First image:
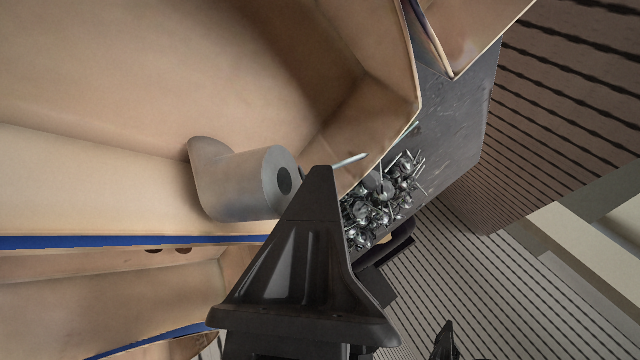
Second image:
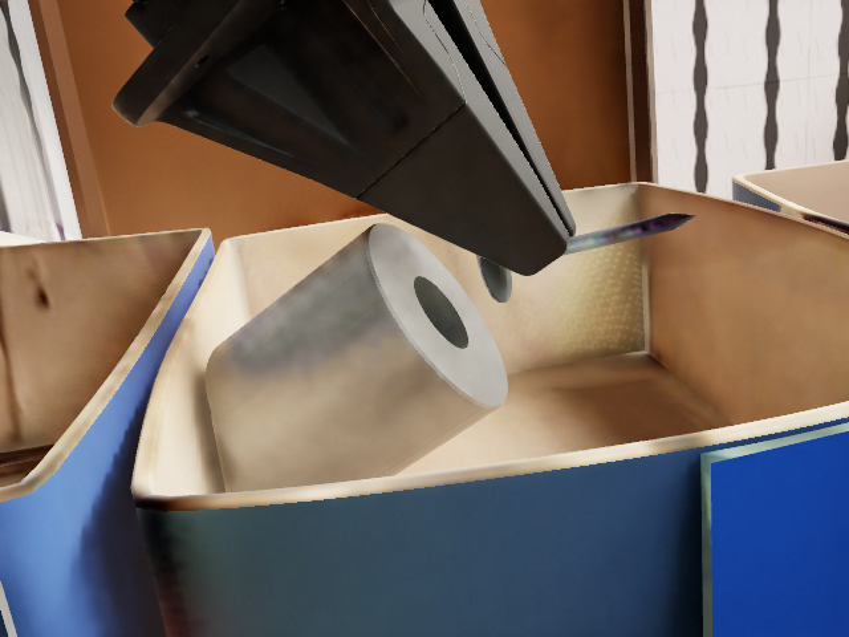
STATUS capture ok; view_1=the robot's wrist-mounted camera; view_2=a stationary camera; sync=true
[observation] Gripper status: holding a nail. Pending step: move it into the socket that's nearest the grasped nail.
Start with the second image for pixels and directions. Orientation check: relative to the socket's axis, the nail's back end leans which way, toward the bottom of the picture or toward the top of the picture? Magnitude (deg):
Down, 21°

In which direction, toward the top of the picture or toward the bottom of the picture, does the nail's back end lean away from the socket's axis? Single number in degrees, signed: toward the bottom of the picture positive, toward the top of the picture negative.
21

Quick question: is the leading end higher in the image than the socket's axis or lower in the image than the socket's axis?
Higher

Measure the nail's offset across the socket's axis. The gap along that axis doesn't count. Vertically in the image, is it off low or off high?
High

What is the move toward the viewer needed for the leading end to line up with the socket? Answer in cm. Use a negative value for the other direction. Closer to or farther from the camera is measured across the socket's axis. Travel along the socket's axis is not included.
0.28

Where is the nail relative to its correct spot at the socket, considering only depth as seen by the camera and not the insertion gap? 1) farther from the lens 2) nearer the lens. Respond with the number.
1

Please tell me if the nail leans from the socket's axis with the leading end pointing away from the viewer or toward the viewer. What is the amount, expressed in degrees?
Away, 7°

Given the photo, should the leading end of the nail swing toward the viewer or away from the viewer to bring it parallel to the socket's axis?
Toward
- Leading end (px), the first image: [301, 179]
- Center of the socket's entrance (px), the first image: [284, 181]
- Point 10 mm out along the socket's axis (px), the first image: [300, 178]
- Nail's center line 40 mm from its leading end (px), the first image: [369, 153]
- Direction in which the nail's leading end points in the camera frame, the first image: [-0.93, 0.35, 0.04]
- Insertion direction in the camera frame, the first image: [-0.93, 0.13, 0.34]
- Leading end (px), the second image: [487, 264]
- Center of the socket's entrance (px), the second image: [441, 312]
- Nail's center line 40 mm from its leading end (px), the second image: [692, 213]
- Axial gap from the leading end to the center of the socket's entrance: 1.25 cm
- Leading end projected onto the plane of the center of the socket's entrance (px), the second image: [438, 300]
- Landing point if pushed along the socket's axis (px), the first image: [281, 181]
